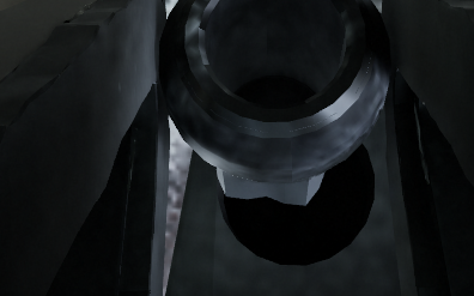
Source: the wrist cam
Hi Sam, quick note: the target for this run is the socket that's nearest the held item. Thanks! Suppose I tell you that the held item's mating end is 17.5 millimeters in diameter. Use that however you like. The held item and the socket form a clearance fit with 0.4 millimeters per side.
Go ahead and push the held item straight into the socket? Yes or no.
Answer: No. Swing the held item's back end 10° toward the bottom of the picture, pivoting on its bottom. Shift the held item 3 mm to the right and 5 mm toward the bottom of the picture. Then slide it straight in.
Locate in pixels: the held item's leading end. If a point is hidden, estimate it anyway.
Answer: [274, 136]
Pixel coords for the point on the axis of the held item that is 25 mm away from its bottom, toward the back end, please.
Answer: [275, 50]
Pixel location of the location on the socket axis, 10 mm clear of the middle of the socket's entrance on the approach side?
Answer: [297, 175]
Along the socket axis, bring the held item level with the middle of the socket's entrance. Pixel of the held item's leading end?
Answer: [274, 144]
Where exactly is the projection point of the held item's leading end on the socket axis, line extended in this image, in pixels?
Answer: [296, 178]
